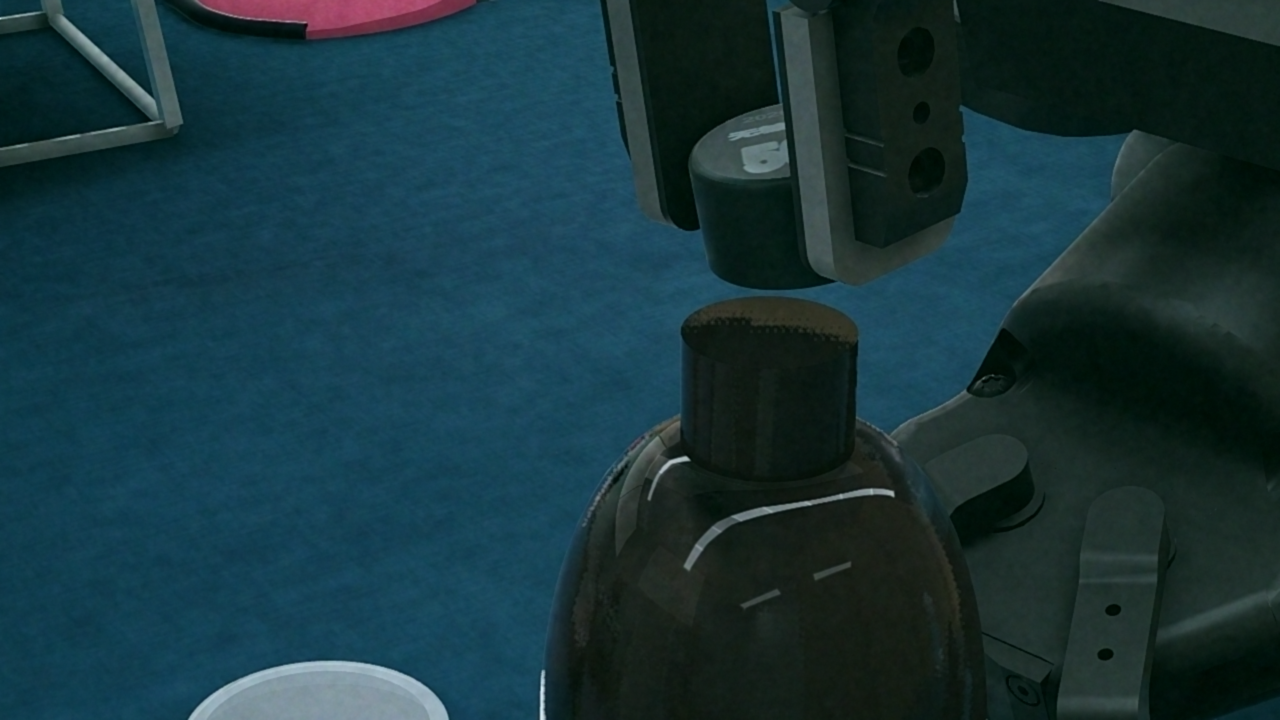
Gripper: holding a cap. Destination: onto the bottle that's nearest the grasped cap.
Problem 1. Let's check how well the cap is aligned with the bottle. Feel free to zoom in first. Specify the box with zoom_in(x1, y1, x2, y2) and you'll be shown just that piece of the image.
zoom_in(500, 50, 930, 480)
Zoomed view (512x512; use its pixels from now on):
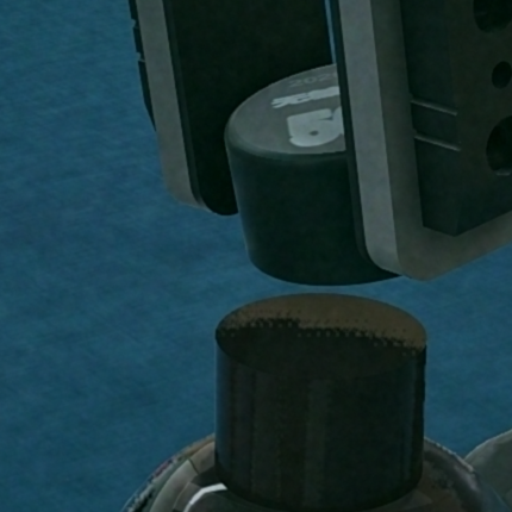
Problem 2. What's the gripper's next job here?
Swing the cap's upper end 10° to the right and 2° away from the viewer, pivoting on its lower end. Move the cap 5.1 mm to the left and 8.8 mm toward the viewer. Then slide it straight on.
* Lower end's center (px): [367, 230]
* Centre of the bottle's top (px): [320, 334]
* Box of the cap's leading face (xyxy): [246, 178, 488, 286]
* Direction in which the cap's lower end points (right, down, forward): [0.19, 0.88, 0.44]
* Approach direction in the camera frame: [0.01, 0.90, 0.43]
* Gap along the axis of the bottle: 9.1 mm
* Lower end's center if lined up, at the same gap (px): [321, 260]
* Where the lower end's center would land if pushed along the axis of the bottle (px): [365, 303]
